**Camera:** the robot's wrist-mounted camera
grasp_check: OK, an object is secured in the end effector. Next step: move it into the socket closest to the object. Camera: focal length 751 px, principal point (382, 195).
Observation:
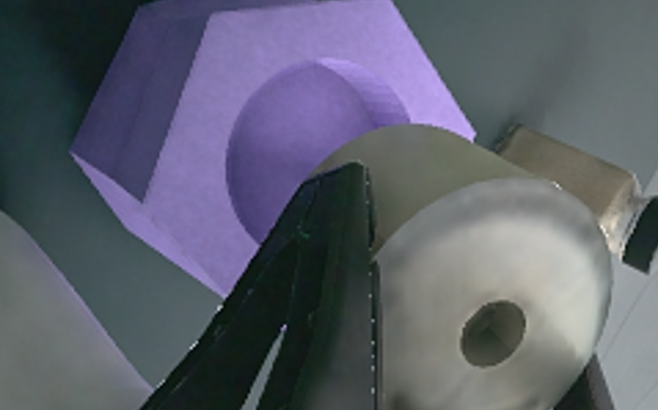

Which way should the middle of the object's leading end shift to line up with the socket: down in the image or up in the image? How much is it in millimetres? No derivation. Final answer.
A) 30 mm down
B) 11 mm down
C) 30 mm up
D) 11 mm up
D

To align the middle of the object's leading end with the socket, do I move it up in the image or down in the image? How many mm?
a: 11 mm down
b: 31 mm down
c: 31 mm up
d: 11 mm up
d

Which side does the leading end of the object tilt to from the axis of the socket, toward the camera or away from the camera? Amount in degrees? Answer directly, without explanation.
0.0°

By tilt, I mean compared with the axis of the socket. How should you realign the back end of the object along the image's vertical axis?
Tilt it up

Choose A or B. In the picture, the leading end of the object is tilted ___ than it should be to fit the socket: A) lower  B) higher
B

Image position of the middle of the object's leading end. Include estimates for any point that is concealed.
(397, 244)

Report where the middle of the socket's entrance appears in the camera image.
(327, 165)

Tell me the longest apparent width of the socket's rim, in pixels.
209

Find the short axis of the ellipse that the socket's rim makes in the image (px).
189

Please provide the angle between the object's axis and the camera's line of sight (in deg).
34.8

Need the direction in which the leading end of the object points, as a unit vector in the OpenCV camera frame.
[-0.40, -0.34, 0.85]

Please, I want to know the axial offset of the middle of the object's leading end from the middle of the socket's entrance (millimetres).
39

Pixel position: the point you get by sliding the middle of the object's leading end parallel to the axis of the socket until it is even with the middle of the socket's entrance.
(319, 211)

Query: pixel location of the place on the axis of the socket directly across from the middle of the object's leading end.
(407, 187)

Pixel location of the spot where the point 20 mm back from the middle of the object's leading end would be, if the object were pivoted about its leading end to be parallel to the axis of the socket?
(453, 268)

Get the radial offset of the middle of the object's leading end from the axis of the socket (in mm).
12
